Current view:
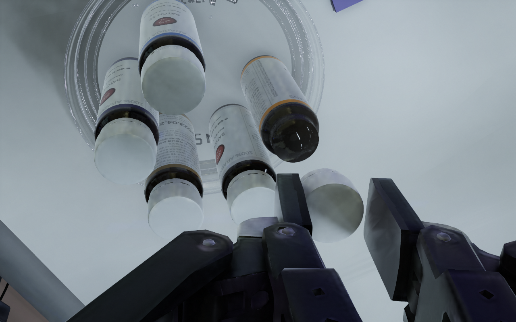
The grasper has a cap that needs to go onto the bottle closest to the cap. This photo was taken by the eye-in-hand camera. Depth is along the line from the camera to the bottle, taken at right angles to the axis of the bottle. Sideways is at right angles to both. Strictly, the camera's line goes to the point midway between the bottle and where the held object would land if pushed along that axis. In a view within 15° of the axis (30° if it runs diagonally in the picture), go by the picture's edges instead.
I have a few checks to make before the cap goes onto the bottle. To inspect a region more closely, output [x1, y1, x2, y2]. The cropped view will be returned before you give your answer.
[220, 70, 410, 260]
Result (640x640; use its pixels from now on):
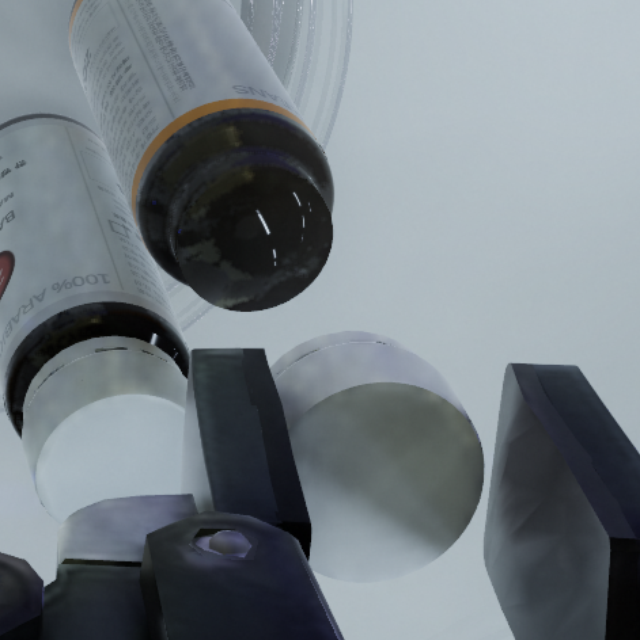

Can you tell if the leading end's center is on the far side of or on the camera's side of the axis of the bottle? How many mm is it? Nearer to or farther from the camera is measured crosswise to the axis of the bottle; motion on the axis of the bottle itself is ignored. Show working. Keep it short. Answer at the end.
Leading end at (343, 425), bottle at (256, 243)
Gap along the axis ≈ 32.4 mm
Pushed straight on, it lands at (266, 270)
Its miss has a component of 28.8 px away from the camera
Scale that way ≈ 7.35 px/mm
Offset = 28.8 / 7.35 = 3.9 mm
So: far side, 3.9 mm

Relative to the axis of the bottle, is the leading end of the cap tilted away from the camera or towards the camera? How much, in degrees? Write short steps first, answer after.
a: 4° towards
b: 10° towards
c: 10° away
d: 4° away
If it were straight, the cap would be seen about 38° from end-on
It's seen about 28° from end-on
Its tail end leans 38 - 28 = 10° towards the camera, so its leading end points away from the camera
So: c

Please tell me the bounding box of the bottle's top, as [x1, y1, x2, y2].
[178, 172, 333, 311]

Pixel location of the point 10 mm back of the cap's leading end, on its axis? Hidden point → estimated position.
(367, 469)

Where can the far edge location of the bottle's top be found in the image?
(285, 303)

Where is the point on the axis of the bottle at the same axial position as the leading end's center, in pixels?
(332, 396)
